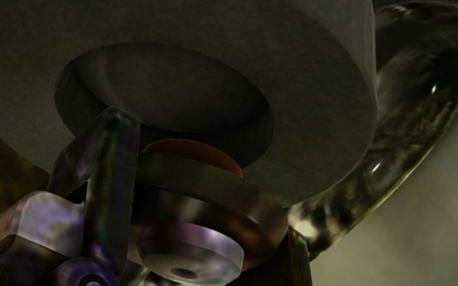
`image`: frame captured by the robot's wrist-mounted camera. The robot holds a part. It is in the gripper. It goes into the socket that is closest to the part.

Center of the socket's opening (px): [163, 119]
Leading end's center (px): [192, 163]
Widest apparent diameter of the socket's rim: 224 px
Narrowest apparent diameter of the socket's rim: 130 px
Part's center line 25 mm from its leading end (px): [166, 264]
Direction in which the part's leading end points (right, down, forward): [0.22, -0.83, 0.50]
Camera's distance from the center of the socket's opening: 14.4 cm
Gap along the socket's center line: 7.7 mm
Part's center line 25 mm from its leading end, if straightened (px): [175, 262]
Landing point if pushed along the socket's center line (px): [197, 136]
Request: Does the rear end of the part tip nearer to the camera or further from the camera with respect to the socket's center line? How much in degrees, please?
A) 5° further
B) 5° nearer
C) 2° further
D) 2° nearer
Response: A
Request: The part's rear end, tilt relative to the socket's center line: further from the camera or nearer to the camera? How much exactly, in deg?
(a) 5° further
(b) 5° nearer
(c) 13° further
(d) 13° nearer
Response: a
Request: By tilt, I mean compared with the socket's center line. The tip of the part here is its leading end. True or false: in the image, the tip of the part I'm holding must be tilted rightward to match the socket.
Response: False
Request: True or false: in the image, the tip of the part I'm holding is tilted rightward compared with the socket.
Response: True
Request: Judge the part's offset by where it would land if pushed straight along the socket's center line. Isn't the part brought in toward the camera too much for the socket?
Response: No
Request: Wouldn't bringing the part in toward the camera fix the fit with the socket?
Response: Yes
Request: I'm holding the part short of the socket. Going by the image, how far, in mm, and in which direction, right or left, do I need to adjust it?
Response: 8.8 mm, left
